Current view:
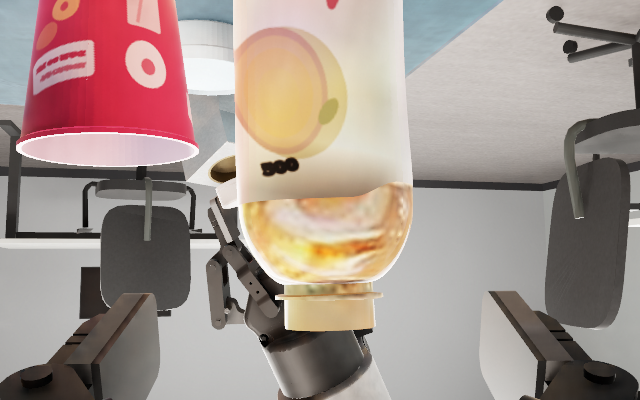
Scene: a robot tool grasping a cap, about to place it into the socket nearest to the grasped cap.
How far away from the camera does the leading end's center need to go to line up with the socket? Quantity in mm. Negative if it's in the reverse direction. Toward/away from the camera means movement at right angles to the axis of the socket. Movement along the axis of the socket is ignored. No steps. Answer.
-2.3

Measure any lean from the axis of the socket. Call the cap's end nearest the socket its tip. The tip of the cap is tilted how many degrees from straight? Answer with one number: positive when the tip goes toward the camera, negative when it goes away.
+20°

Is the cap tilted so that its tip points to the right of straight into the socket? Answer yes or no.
no

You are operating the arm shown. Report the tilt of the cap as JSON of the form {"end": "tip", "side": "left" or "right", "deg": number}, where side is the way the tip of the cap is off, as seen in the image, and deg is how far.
{"end": "tip", "side": "left", "deg": 6}
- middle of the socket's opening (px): (234, 169)
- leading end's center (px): (238, 181)
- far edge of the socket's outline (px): (237, 181)
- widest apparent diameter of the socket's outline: 49 px
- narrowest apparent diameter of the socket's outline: 25 px
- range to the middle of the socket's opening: 49.9 cm
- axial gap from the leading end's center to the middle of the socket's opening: 10.2 mm
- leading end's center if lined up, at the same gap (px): (237, 179)
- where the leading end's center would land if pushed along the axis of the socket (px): (235, 170)
